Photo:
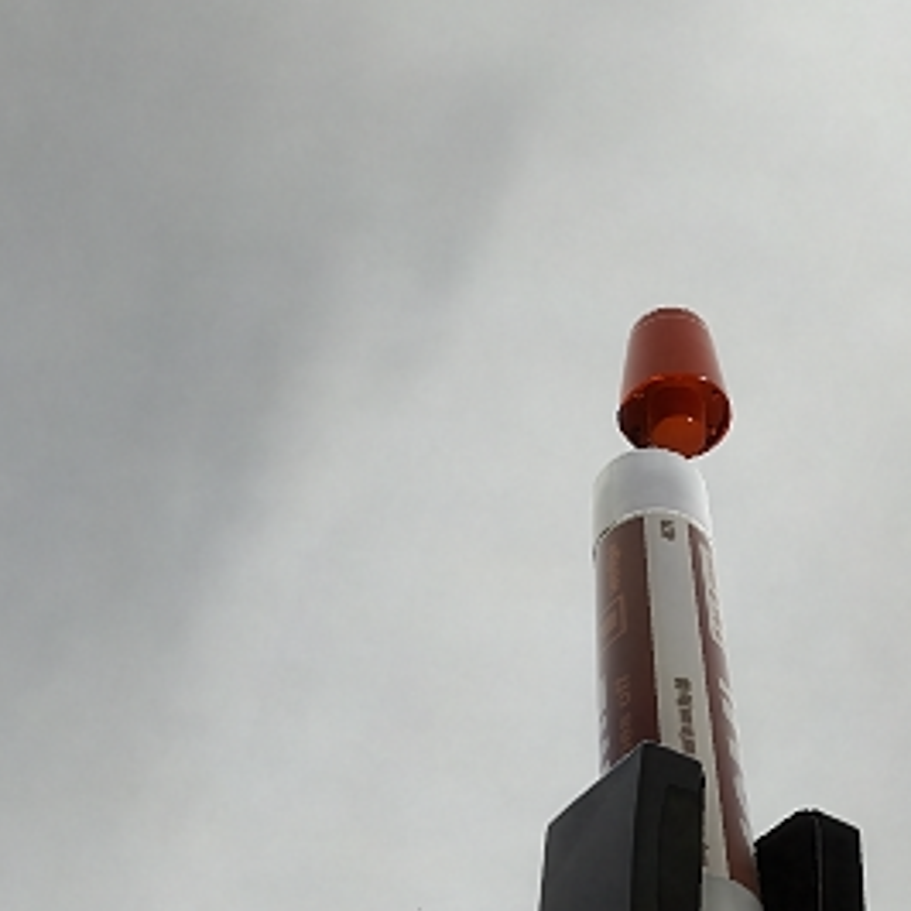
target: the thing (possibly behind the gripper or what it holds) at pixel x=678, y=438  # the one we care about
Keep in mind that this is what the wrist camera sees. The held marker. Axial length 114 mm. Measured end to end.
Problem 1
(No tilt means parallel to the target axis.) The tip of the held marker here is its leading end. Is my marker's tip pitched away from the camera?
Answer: Yes.
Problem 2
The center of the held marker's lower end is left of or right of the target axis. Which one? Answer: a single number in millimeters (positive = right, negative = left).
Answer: -5.3
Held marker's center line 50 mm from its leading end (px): [666, 722]
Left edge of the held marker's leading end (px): [591, 500]
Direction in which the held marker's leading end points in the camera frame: [-0.09, -0.65, 0.75]
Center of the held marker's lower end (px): [648, 495]
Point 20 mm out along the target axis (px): [685, 521]
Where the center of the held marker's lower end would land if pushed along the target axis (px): [645, 443]
